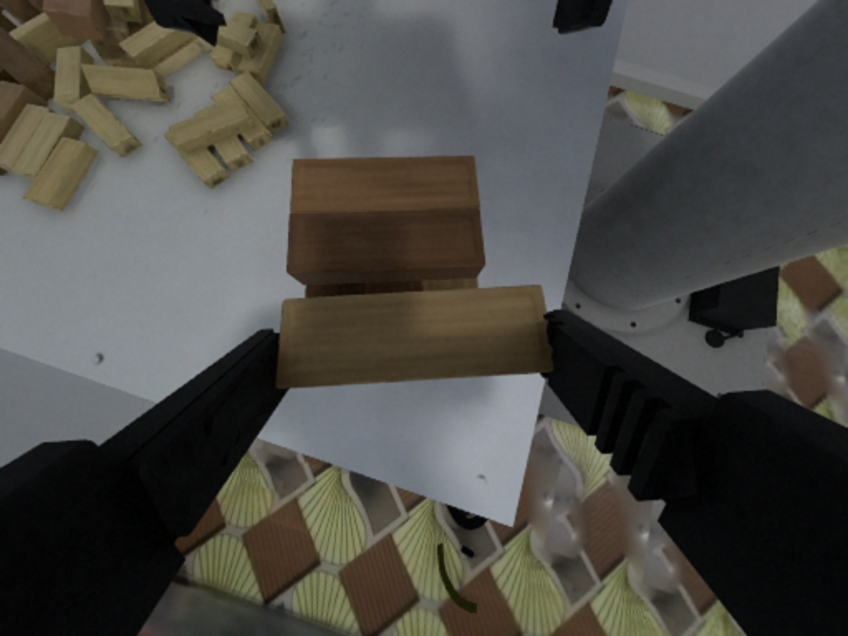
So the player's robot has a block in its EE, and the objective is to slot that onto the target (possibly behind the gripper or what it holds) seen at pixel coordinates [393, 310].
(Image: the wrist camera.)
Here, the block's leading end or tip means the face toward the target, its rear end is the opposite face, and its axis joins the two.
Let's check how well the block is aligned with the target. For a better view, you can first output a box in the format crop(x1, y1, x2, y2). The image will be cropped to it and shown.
crop(240, 150, 600, 510)
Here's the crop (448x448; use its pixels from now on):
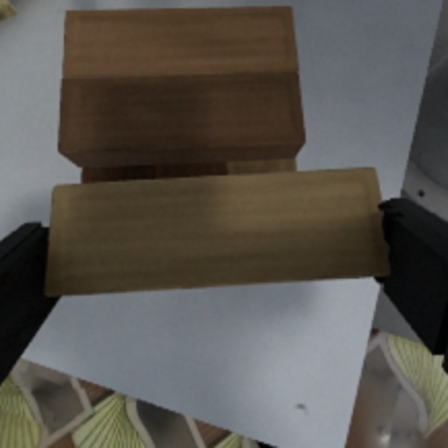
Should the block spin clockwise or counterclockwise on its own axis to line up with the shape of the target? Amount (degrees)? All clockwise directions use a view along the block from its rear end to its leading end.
clockwise, 1°
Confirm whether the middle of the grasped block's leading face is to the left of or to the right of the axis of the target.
right
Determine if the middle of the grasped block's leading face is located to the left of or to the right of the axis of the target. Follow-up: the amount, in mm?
right, 9 mm
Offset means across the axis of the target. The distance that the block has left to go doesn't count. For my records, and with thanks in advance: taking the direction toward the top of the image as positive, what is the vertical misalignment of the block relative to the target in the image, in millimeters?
-14 mm
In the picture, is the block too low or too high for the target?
It's too low in the picture.
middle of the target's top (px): [190, 198]
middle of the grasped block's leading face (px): [220, 238]
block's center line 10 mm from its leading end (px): [218, 230]
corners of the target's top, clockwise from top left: [153, 163], [226, 161], [230, 235], [153, 238]
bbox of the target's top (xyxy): [153, 161, 230, 238]
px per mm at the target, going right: 3.4
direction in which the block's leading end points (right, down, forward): [0.00, 0.26, 0.97]
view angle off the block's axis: 10°
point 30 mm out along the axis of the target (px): [179, 166]
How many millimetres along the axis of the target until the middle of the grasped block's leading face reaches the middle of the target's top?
Unclear from nearly end-on: roughly 11 to 22 mm. A look from the side would settle it.
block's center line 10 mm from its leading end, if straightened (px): [220, 233]
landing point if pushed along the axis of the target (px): [219, 245]
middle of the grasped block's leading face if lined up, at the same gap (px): [184, 181]
